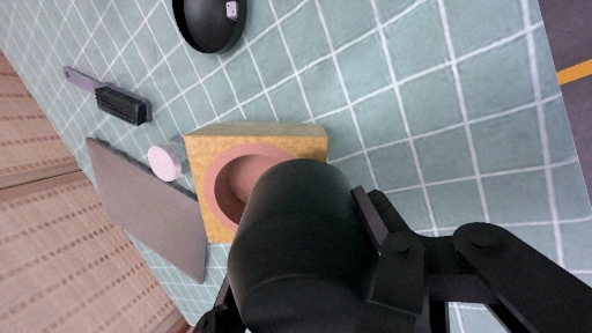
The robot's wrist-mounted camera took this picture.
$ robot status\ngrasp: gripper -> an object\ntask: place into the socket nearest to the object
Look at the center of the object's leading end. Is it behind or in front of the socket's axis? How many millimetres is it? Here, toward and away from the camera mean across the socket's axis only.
In front, 15.5 mm
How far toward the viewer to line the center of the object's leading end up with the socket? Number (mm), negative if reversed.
-15.5
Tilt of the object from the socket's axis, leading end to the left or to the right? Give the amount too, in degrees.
Right, 1°
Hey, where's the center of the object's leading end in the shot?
(303, 209)
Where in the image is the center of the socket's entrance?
(259, 196)
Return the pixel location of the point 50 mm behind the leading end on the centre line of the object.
(303, 276)
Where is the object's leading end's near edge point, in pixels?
(315, 159)
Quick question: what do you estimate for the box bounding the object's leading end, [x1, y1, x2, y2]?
[249, 158, 358, 249]
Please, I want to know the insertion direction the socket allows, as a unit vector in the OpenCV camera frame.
[0.02, -0.40, 0.92]
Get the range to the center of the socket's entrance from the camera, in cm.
16.5 cm
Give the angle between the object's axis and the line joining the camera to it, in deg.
36°
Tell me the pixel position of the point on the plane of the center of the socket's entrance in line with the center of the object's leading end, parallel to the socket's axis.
(302, 188)
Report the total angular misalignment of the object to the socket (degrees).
1°
